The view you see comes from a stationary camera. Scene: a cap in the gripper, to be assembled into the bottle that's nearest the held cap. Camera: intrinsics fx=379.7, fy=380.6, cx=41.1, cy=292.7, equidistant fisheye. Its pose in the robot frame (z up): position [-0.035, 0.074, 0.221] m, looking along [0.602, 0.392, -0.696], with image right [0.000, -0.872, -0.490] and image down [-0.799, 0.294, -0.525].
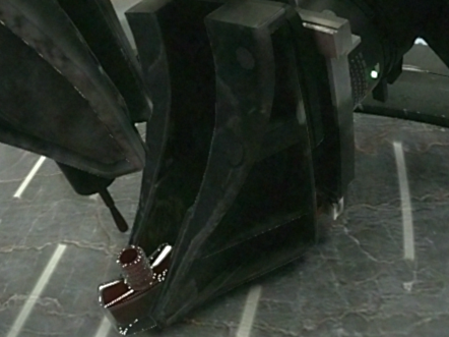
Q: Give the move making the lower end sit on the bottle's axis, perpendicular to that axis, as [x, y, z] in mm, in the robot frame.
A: [0.6, 3.4, 0.0]

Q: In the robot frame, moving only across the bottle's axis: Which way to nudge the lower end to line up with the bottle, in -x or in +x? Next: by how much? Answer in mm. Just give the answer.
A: +x, 0.6 mm

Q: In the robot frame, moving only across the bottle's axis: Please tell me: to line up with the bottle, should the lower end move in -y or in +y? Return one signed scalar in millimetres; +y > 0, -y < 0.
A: +3.4

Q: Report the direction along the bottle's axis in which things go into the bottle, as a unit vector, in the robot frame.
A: [0.00, 0.00, -1.00]

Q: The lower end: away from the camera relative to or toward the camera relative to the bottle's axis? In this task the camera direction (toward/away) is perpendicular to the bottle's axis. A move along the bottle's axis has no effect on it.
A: Toward

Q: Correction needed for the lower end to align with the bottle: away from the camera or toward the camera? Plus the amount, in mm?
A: Away, 1.3 mm
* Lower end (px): (124, 229)
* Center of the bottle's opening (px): (128, 255)
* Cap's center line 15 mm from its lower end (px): (107, 200)
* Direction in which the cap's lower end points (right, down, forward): [0.50, 0.51, 0.69]
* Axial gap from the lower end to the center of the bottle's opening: 14.3 mm
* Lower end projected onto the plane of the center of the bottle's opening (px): (137, 254)
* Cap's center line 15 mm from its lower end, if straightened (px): (108, 200)
